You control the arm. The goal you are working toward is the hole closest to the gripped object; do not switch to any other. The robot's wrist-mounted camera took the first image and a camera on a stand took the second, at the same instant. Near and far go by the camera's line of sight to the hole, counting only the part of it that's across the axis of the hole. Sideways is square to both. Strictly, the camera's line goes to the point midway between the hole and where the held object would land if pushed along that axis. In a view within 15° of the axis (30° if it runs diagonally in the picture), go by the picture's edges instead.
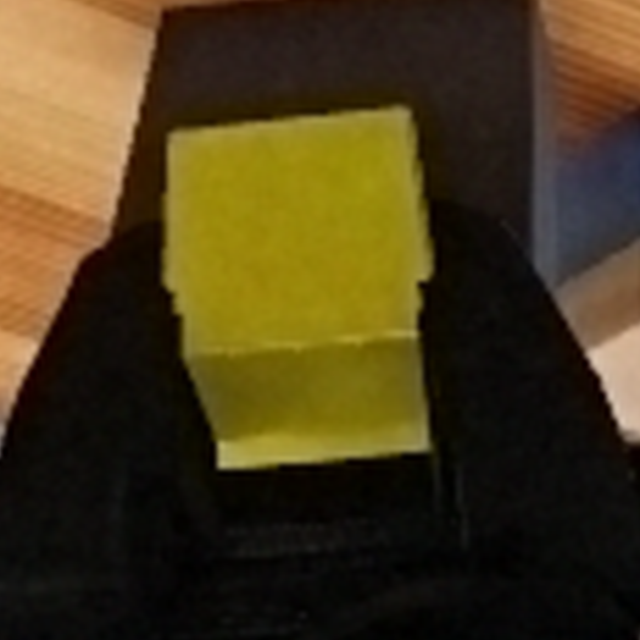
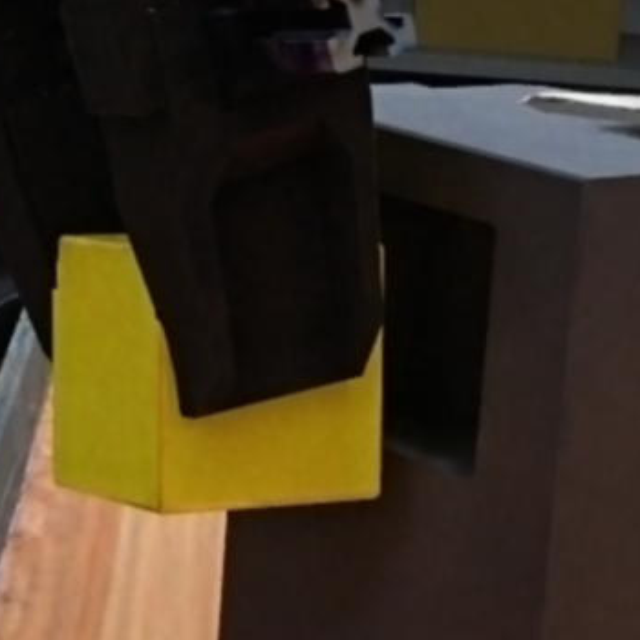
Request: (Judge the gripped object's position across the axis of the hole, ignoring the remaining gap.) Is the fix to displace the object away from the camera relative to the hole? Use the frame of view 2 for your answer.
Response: No

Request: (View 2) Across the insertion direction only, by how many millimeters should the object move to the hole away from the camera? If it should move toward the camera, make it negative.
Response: -8.7 mm

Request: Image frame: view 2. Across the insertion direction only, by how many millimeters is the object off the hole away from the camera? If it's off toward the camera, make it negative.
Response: +8.7 mm

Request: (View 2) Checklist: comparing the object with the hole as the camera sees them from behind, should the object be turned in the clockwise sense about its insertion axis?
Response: Yes

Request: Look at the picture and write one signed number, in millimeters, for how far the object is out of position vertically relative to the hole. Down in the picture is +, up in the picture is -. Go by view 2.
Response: +2.8 mm

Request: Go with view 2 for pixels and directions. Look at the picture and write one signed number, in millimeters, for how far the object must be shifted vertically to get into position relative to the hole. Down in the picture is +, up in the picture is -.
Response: -2.8 mm

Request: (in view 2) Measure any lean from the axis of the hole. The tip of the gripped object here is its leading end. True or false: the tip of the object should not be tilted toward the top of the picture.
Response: False

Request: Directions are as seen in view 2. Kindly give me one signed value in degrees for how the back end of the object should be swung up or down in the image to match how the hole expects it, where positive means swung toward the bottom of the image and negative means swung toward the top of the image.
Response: +3°

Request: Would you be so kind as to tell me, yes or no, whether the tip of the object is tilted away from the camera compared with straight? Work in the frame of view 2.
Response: No

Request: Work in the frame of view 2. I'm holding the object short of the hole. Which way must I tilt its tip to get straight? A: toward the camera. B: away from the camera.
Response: B
